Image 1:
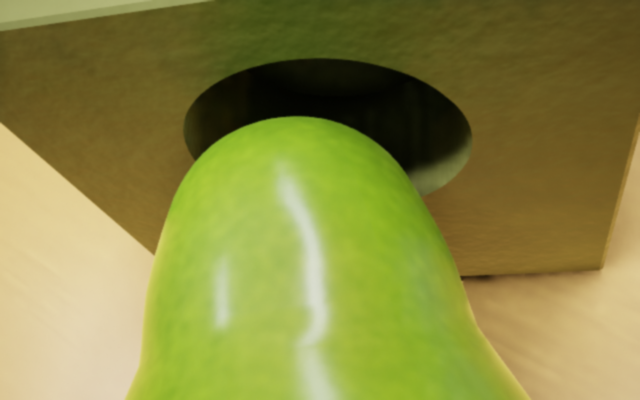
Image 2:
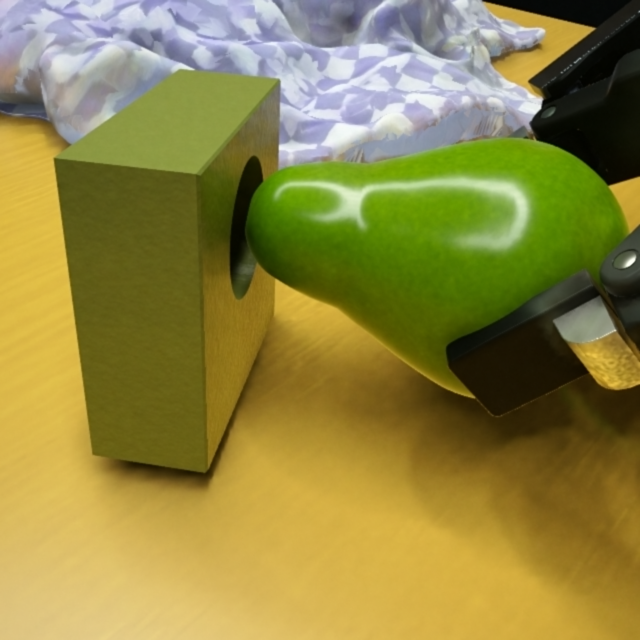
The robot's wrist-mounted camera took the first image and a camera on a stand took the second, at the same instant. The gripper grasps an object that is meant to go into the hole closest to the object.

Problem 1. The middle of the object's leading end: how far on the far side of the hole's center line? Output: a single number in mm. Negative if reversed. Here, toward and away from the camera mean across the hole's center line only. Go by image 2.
-7
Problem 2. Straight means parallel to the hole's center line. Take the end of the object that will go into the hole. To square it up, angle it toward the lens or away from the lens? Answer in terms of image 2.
Away from the lens
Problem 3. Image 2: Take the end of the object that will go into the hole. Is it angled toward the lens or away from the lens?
Toward the lens
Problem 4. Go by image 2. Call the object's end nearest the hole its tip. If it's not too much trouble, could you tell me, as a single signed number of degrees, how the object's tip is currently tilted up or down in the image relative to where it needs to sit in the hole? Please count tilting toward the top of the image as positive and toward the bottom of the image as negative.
+6.4°
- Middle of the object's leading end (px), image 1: [280, 132]
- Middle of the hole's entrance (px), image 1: [326, 149]
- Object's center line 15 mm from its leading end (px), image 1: [295, 247]
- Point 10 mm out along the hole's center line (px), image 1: [322, 217]
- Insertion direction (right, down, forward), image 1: [0.05, -0.89, 0.45]
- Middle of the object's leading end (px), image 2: [248, 212]
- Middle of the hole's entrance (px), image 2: [248, 228]
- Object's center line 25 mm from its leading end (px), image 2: [343, 235]
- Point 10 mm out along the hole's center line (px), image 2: [285, 233]
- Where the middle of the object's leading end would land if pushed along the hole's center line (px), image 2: [244, 212]
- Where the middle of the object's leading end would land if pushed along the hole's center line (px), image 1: [281, 125]
